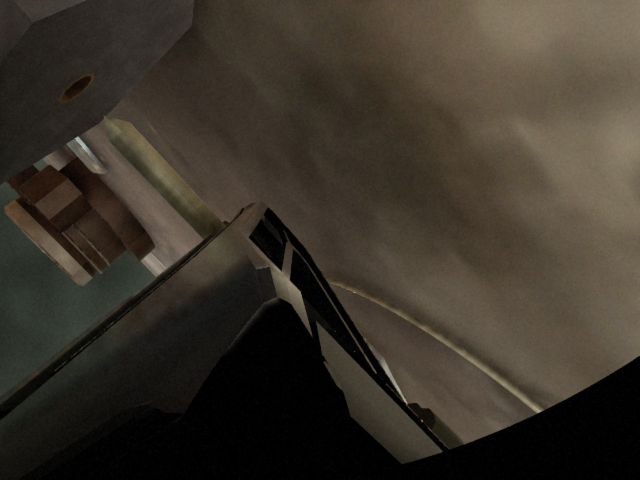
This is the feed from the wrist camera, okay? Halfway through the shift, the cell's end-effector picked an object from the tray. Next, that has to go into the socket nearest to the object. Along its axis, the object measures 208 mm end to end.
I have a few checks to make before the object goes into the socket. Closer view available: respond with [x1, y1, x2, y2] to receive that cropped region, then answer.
[0, 30, 220, 250]
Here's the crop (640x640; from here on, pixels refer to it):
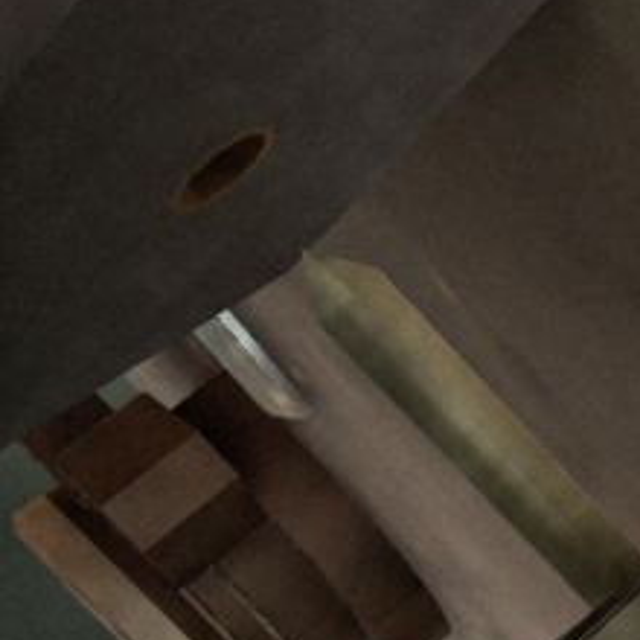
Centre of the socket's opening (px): (223, 169)
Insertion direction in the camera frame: [-0.65, -0.74, -0.17]
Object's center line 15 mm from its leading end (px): (518, 477)
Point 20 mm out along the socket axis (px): (542, 512)
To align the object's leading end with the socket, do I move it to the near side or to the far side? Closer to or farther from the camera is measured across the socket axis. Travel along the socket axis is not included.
Near side
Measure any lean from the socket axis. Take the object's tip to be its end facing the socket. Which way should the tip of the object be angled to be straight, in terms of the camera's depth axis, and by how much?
Away from the camera, 15.0°
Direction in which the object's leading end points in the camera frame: [-0.58, -0.69, -0.42]
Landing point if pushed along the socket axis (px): (252, 194)
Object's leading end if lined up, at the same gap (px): (276, 226)
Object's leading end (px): (301, 247)
